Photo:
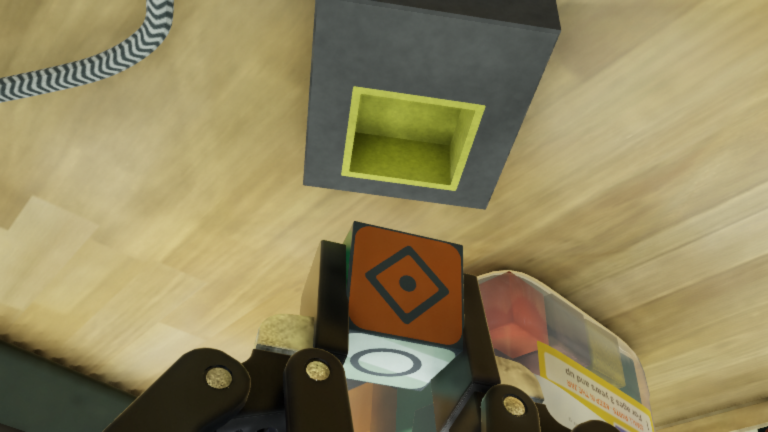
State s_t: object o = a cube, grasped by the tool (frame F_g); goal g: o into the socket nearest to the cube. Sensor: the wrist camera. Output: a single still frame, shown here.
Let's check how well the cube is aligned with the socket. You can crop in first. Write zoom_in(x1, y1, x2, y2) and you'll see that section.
zoom_in(220, 0, 620, 400)
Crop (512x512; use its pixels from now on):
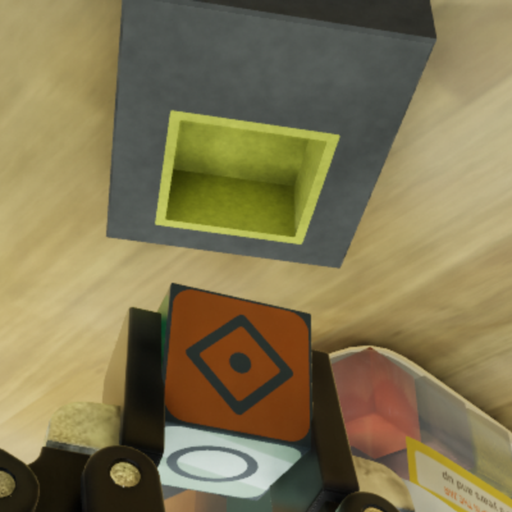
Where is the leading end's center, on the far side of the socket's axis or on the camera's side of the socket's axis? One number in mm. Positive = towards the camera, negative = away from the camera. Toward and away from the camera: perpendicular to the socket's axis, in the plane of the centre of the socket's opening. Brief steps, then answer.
Leading end at x=219, y=333, socket at x=241, y=182
Gap along the axis ≈ 36.1 mm
Pushed straight in, it lands at x=227, y=207
Its miss has a component of 25.4 px away from the camera
Scale that way ≈ 3.0 px/mm
Offset = 25.4 / 3.0 = 8.5 mm
Final answer: -8.5
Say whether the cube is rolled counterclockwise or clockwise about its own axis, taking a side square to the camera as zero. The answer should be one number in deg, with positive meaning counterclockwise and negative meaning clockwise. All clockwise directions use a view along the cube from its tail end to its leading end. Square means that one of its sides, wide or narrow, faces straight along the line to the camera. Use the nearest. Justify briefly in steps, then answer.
Across its leading end, its midline runs from x=152, y=319 to x=284, y=347
Square to the camera, that would run from x=150, y=329 to x=289, y=337
So it's rolled about 17° clockwise
Final answer: -17
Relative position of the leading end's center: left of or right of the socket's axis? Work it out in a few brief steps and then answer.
Leading end at x=219, y=333, socket at x=241, y=182
Gap along the axis ≈ 36.1 mm
Pushed straight in, it lands at x=227, y=207
Its miss has a component of 13.2 px left
Scale that way ≈ 4.3 px/mm
Offset = 13.2 / 4.3 = 3.1 mm
Final answer: Left
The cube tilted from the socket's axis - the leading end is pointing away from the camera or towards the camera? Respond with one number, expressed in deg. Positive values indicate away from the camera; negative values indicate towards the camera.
-3
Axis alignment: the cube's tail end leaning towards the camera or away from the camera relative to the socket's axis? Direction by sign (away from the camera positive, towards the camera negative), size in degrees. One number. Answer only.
3
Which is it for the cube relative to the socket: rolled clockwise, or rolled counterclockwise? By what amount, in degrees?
Clockwise, 10 degrees
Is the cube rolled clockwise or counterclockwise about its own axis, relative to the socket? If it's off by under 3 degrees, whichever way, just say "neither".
Clockwise
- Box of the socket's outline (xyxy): [165, 119, 327, 237]
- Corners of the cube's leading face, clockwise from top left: x=171, y=281, x=311, y=313, x=260, y=377, x=135, y=351
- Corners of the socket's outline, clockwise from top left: x=180, y=119, x=327, y=141, x=294, y=237, x=165, y=219
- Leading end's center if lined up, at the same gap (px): x=235, y=310
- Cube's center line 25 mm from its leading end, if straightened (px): x=213, y=440
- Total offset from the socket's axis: 9.0 mm
